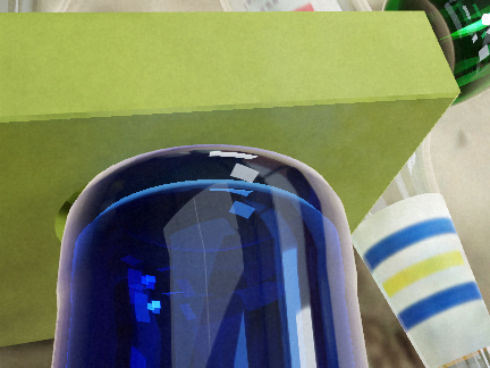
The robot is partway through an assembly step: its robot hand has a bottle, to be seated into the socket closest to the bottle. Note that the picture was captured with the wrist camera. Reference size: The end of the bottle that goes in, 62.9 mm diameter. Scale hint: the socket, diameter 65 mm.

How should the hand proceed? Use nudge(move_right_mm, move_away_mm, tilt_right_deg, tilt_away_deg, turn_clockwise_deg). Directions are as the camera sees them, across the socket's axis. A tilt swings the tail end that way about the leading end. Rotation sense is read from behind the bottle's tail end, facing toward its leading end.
nudge(-5.3, 15.3, 8, 2, 0)
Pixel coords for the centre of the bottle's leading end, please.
(209, 205)
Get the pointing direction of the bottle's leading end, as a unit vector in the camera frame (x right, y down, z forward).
[-0.09, -0.87, 0.48]
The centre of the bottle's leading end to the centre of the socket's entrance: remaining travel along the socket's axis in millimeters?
5.5 mm
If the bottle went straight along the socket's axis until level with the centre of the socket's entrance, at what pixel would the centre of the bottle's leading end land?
(205, 185)
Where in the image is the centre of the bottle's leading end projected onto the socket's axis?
(192, 235)
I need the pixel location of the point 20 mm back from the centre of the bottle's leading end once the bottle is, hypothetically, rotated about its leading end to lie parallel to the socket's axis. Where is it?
(225, 286)
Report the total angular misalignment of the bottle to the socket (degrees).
9
